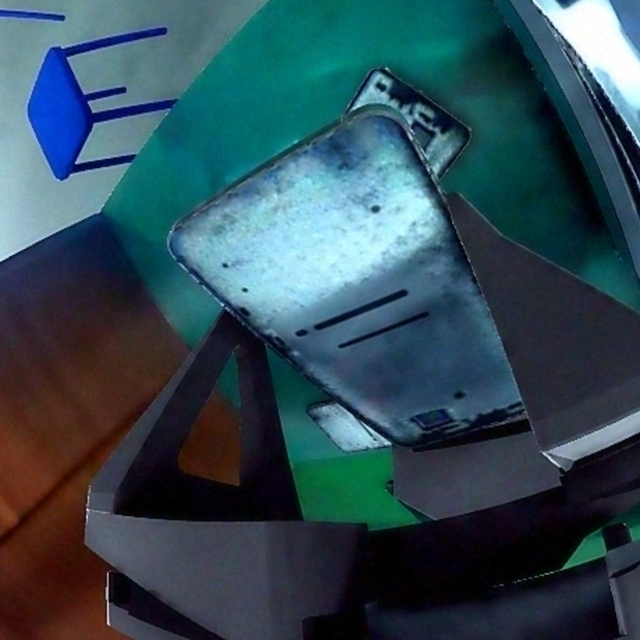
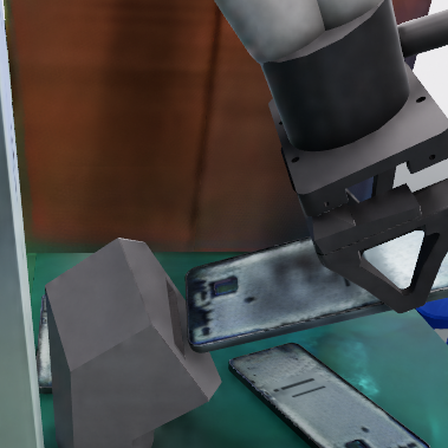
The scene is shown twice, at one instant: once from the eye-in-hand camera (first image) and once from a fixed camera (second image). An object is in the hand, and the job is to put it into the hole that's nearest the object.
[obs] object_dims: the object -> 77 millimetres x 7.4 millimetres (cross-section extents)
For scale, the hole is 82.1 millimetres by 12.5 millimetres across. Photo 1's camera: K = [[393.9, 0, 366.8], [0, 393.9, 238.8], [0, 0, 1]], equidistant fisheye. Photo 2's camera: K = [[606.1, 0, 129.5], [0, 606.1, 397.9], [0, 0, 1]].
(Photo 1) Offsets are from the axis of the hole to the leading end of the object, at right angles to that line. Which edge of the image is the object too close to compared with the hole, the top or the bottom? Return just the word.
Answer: top
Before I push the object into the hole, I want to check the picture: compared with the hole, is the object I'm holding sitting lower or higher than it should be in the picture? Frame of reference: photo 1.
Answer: higher
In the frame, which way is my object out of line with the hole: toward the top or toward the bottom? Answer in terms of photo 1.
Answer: top
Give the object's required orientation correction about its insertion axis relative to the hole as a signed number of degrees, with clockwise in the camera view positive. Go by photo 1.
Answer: 9°
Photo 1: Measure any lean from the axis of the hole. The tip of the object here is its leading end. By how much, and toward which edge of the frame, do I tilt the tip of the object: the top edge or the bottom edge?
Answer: 16° toward the top edge
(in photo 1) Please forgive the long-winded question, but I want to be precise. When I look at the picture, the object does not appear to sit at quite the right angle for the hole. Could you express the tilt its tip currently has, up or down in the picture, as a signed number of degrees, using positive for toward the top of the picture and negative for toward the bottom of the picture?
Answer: -16°
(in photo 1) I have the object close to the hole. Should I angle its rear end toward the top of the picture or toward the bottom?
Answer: Bottom
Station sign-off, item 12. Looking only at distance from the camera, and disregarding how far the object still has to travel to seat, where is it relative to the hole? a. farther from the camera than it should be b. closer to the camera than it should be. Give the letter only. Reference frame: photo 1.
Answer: a
